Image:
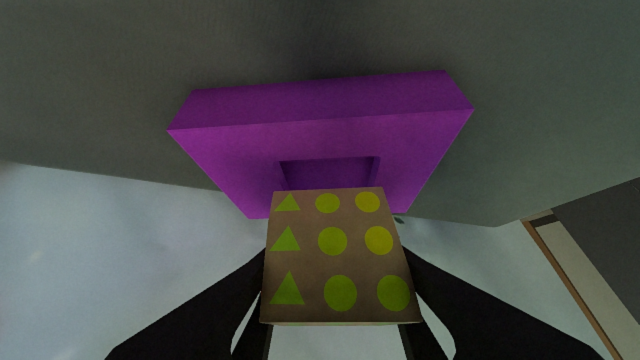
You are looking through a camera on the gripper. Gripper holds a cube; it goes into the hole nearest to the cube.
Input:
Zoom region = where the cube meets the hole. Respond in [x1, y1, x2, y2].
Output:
[200, 90, 460, 350]
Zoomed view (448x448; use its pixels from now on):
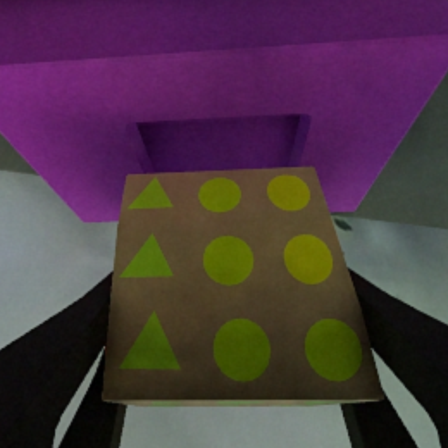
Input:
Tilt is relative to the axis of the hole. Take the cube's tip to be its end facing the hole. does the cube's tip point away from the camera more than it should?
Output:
yes
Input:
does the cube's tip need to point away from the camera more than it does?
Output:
no
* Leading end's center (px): [222, 214]
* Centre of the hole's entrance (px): [220, 169]
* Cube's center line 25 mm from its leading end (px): [225, 284]
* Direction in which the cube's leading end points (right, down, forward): [0.00, -0.79, 0.61]
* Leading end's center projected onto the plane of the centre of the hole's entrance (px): [221, 169]
